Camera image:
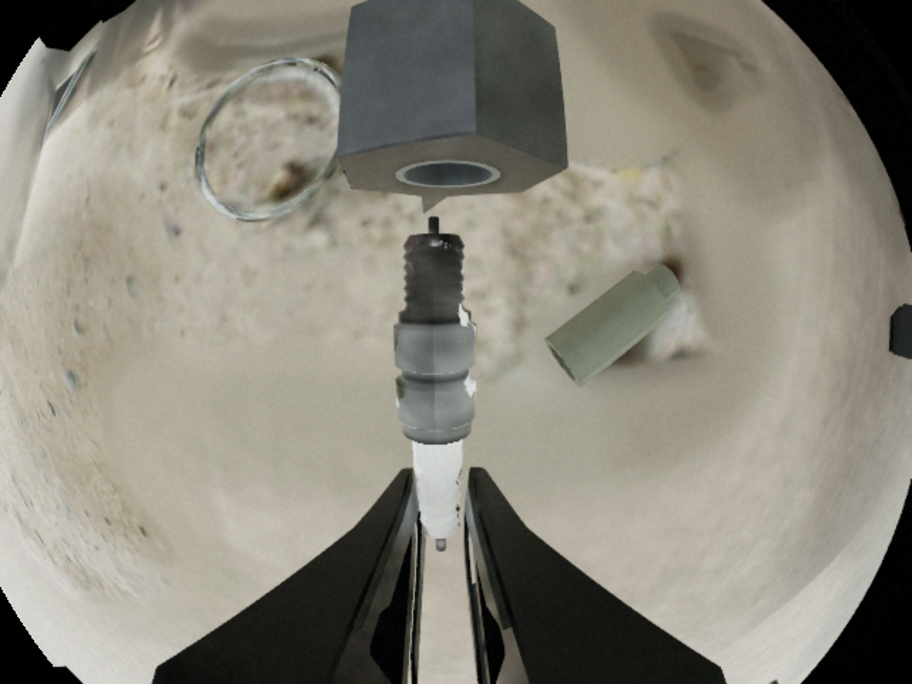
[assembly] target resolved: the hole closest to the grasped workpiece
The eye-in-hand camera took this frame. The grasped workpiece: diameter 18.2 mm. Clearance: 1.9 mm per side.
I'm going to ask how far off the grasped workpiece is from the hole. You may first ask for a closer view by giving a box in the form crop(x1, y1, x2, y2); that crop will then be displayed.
crop(140, 10, 610, 480)
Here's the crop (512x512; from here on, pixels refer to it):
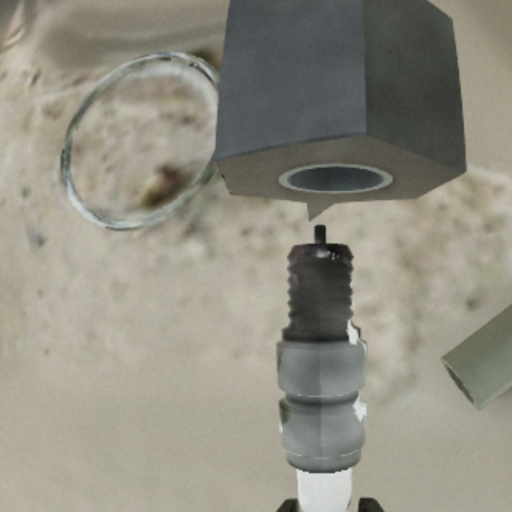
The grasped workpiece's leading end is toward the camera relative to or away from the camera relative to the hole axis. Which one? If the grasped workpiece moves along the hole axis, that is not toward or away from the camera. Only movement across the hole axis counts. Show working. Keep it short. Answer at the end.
Leading end at (320, 223), hole at (335, 180)
Gap along the axis ≈ 12.1 mm
Pushed straight in, it lands at (320, 165)
Its miss has a component of 14.8 px toward the camera
Scale that way ≈ 1.26 px/mm
Offset = 14.8 / 1.26 = 11.7 mm
So: Toward
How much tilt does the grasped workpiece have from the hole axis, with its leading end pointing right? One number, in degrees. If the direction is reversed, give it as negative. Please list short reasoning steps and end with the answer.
Leading end at (320, 223)
50 mm back along its center line: (323, 461)
If it were straight, that would be at (323, 461)
The difference has a component of 0.3 px left
At about 4.57 px/mm, that's 0.3 / 4.57 = 0.1 mm
Its tail end leans asin(0.1 / 50) = 0° that way
So: 0
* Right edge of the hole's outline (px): (384, 181)
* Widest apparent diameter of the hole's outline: 97 px
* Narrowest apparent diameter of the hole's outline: 25 px
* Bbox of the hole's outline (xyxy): [287, 166, 384, 191]
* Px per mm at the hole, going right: 4.4
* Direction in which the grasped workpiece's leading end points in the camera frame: [0.00, -0.98, -0.20]
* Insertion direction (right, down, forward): [-0.01, -0.98, -0.20]
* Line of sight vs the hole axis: 75°
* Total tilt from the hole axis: 0°
